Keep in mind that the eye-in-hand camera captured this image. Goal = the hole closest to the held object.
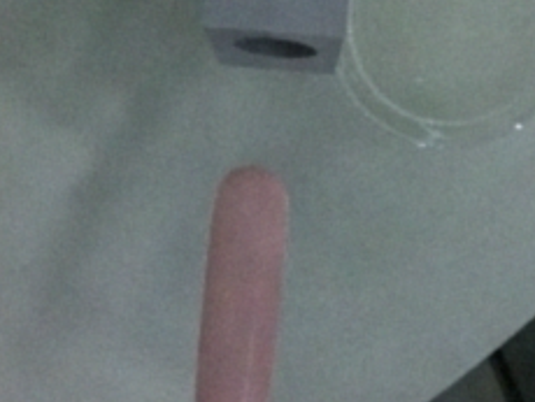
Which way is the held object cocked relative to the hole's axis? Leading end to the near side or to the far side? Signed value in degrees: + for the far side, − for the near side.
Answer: +12
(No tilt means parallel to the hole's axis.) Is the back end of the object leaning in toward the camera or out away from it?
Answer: toward
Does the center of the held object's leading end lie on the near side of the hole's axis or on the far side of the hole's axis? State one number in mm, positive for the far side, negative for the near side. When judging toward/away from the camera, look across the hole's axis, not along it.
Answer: +5.7
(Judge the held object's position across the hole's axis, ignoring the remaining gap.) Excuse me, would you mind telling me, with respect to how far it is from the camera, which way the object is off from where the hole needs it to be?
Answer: Too far from the camera
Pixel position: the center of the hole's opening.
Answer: (275, 48)
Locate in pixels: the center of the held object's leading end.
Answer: (254, 166)
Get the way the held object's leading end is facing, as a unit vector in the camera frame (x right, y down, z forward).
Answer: [0.09, -0.92, 0.38]
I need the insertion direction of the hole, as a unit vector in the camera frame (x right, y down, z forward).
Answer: [0.10, -0.98, 0.17]
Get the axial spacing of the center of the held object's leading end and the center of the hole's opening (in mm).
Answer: 23.1 mm
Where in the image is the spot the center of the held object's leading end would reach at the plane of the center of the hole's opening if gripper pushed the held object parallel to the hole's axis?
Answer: (266, 55)
